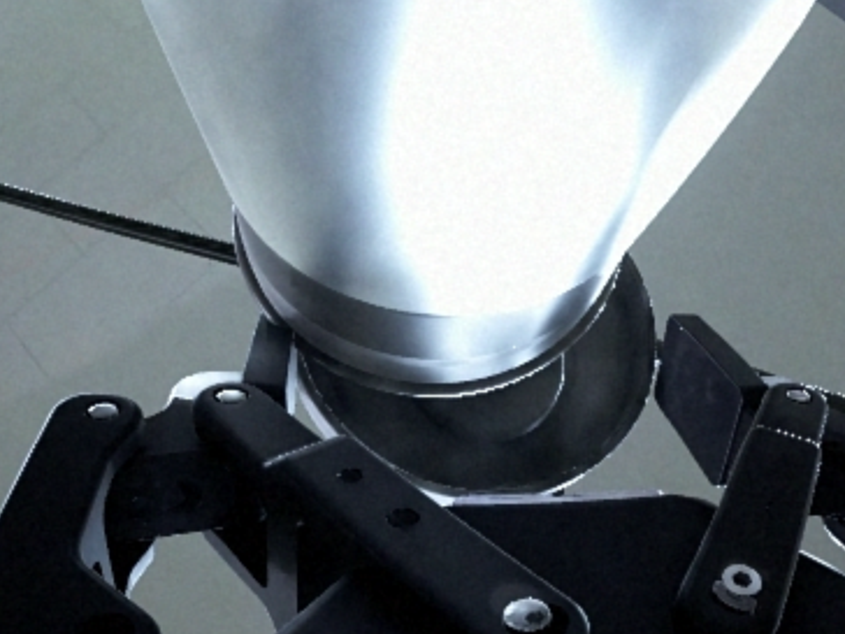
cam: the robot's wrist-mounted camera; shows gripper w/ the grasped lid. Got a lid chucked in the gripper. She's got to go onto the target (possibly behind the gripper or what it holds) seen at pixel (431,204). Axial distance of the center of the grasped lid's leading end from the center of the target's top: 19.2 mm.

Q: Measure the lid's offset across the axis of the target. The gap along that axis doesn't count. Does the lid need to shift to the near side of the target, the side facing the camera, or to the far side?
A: far

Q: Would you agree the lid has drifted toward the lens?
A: Yes

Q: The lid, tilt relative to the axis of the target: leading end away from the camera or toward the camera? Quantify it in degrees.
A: Away, 6°

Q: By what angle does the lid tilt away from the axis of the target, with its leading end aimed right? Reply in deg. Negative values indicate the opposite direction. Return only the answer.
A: 4

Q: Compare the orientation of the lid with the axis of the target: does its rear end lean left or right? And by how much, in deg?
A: Left, 4°

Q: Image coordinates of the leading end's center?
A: [481, 309]

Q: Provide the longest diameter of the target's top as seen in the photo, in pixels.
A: 389 px

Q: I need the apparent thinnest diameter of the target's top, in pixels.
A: 341 px

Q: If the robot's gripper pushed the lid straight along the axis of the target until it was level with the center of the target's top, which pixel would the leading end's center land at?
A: [493, 272]

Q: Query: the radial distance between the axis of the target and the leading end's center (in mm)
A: 19.9 mm
